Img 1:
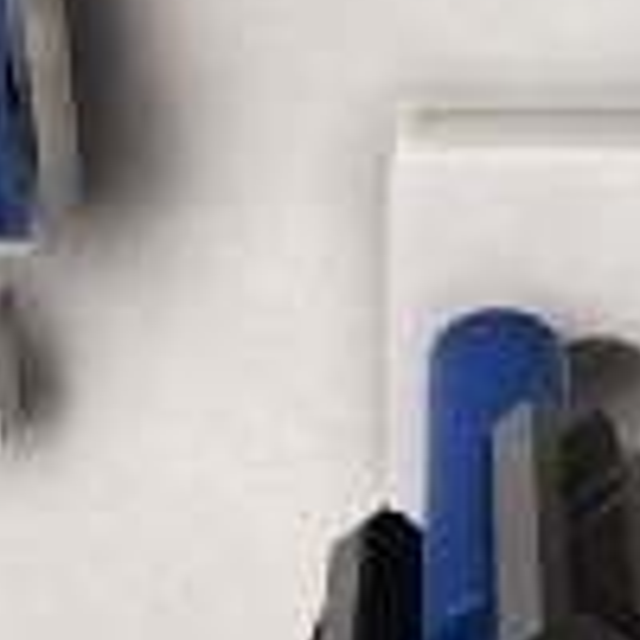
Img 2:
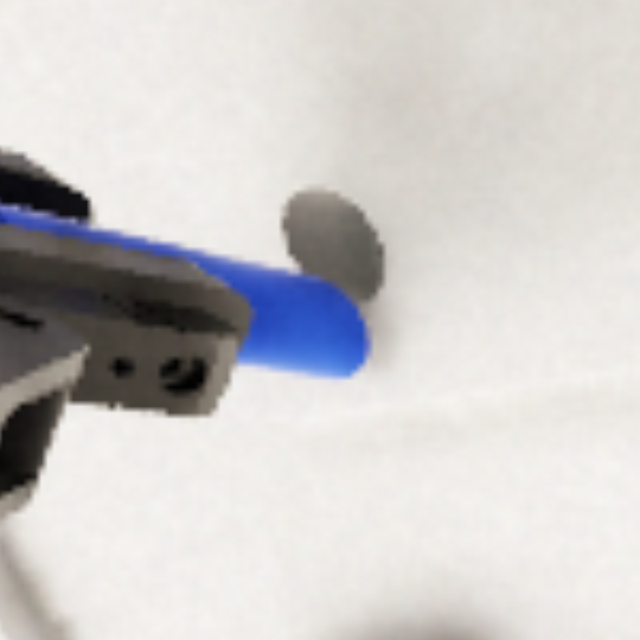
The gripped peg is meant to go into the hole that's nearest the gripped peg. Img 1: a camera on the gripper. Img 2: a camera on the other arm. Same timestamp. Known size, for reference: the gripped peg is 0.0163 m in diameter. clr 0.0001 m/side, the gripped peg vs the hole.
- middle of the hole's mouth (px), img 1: [595, 400]
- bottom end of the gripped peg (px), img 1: [495, 363]
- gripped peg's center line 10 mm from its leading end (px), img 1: [497, 415]
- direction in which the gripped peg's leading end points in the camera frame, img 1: [0.10, -0.65, 0.75]
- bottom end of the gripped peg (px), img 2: [317, 327]
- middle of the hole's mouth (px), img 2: [333, 245]
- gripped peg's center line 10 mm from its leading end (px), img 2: [254, 315]
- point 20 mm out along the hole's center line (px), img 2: [189, 217]
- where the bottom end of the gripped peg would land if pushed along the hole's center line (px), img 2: [336, 330]
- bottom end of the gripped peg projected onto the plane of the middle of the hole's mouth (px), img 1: [495, 352]

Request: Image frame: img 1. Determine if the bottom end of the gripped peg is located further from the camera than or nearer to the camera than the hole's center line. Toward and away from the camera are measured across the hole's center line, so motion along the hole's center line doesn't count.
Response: nearer

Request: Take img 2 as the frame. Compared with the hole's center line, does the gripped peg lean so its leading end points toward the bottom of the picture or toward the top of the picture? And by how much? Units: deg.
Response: down, 3°

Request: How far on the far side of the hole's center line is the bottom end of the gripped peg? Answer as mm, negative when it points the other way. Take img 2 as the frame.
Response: 3
